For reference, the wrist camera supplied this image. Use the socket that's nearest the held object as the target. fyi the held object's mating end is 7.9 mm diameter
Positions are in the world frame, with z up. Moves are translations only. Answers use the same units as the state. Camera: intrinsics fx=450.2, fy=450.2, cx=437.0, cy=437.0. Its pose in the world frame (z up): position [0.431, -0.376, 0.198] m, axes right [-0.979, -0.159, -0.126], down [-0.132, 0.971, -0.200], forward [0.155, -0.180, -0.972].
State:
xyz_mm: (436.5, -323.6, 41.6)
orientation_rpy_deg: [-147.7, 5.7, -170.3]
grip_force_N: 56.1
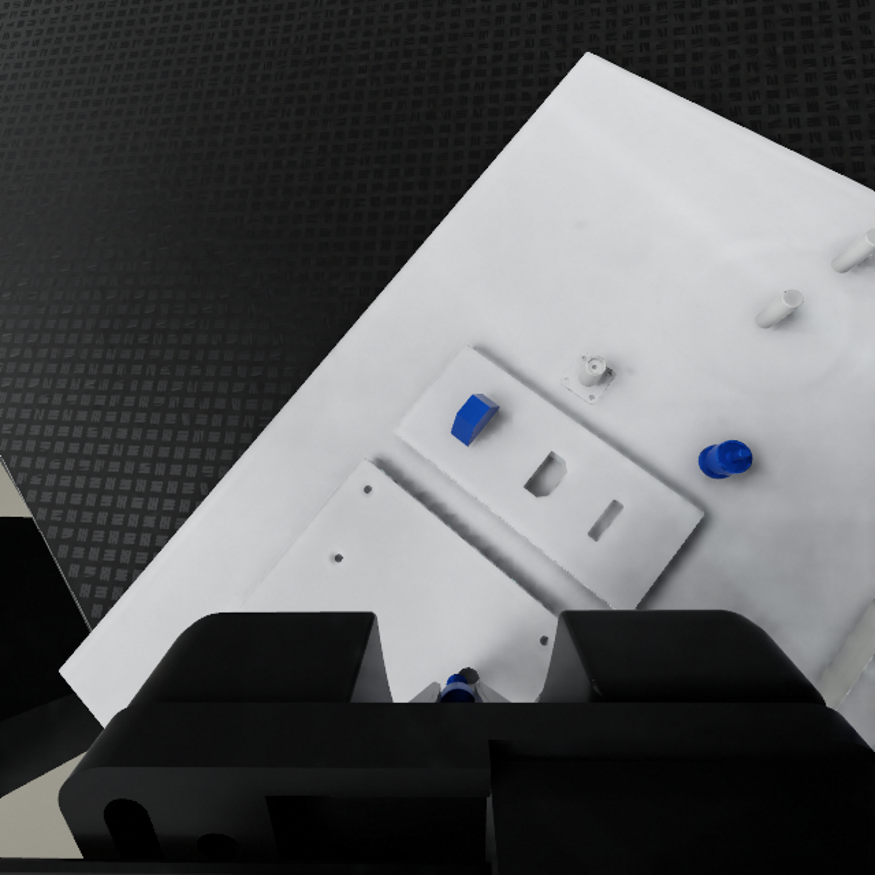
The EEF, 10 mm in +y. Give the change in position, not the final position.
(0.0, 10.0, 0.0)

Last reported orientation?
[-147.7, 5.7, -170.3]

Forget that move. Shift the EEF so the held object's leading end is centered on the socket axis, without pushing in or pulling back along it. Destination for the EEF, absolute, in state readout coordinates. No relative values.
(432.8, -324.5, 41.6)
